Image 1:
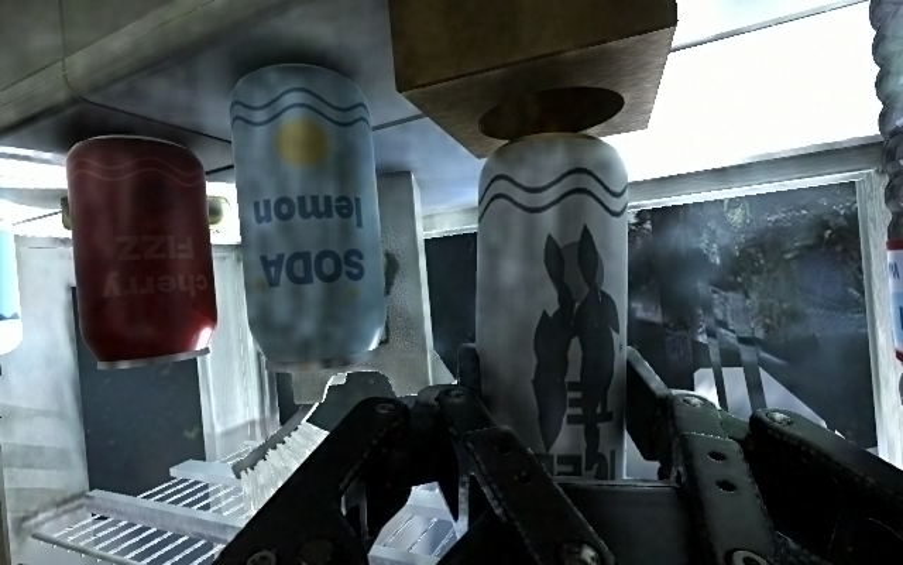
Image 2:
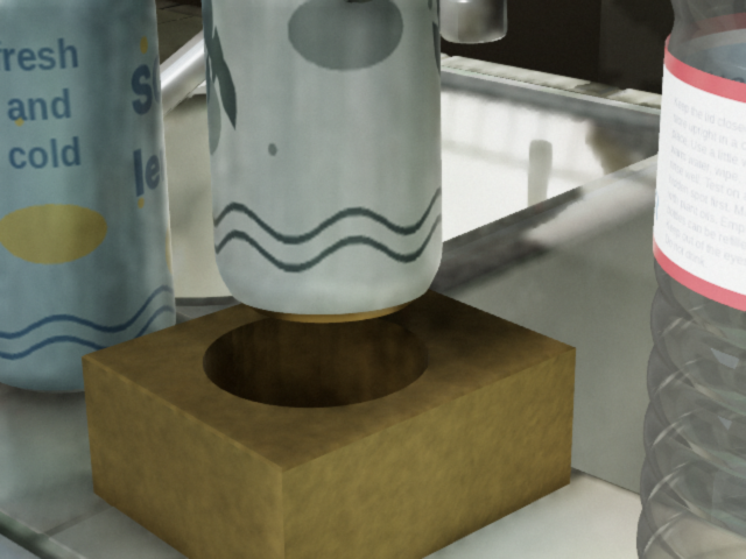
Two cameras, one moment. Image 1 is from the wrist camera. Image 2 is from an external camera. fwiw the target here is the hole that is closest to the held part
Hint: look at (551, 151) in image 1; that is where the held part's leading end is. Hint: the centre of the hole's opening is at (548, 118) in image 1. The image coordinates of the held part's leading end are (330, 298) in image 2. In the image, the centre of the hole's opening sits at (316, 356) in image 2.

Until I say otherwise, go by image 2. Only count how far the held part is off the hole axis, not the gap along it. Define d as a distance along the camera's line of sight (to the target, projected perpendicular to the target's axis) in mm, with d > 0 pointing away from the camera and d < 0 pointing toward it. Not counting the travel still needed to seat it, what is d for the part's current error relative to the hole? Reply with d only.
2.4
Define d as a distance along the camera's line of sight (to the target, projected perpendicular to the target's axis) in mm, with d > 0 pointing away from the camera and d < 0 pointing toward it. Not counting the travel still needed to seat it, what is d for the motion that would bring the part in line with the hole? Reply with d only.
-2.4
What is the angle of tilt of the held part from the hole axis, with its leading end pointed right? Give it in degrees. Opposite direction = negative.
0
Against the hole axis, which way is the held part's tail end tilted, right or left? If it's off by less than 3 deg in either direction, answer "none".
none
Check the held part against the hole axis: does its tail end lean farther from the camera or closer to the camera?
Farther
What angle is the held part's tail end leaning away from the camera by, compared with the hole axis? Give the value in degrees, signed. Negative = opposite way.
+6
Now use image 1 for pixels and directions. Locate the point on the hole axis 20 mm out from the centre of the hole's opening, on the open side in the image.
(553, 173)
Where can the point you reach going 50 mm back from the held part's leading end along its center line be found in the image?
(549, 292)
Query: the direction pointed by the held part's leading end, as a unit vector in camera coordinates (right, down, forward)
[0.02, -1.00, 0.03]
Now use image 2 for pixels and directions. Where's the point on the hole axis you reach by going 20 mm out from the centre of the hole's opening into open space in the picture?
(314, 275)
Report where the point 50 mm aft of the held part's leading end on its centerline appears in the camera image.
(323, 78)
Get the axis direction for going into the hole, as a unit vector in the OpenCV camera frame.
[0.01, 0.93, 0.37]
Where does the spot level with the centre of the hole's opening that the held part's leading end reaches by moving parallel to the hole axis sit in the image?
(331, 351)
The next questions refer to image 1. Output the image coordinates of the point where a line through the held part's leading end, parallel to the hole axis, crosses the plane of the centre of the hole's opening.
(548, 114)
